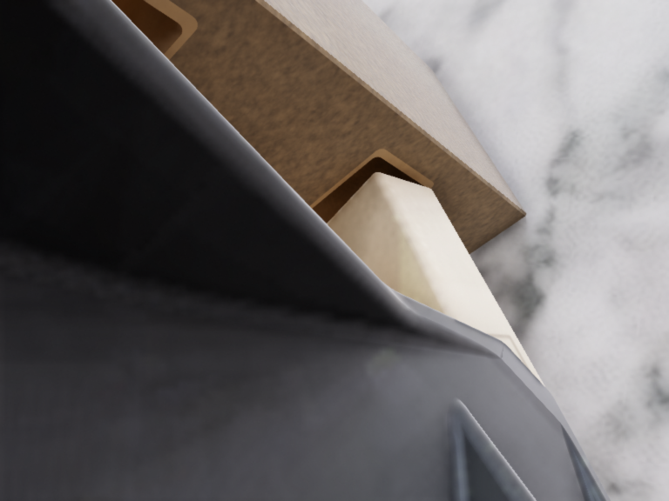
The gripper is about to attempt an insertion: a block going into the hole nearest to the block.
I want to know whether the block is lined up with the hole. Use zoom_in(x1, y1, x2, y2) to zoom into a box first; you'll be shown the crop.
zoom_in(200, 30, 550, 380)
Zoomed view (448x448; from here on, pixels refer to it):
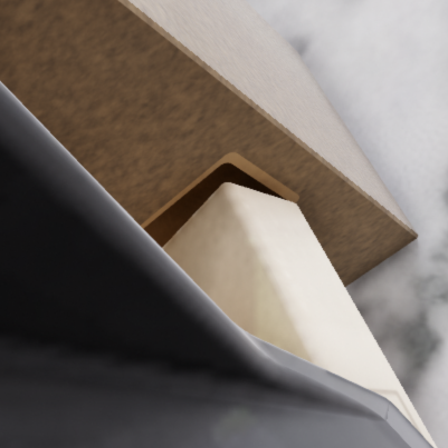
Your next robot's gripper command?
Turn the block 11 degrees clockwise, as seen from its rear end. Move the block 1.6 mm to the left. Then guide it straight in.
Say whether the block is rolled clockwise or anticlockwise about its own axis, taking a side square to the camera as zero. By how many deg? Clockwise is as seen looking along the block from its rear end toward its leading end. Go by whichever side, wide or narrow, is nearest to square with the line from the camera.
35 degrees anticlockwise
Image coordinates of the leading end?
[201, 251]
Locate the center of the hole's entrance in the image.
[184, 242]
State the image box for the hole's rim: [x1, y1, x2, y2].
[76, 160, 290, 308]
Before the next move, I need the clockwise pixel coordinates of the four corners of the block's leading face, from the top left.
[223, 176], [297, 200], [184, 310], [109, 299]
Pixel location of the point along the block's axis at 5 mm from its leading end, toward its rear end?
[215, 280]
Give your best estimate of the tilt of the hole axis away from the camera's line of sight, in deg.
57
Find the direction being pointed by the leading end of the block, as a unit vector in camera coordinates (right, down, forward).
[-0.34, -0.79, 0.52]
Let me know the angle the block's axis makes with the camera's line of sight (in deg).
57
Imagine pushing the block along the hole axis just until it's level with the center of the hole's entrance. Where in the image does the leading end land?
[195, 238]
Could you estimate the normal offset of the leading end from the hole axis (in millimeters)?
1.7
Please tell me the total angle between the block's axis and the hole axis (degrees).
1
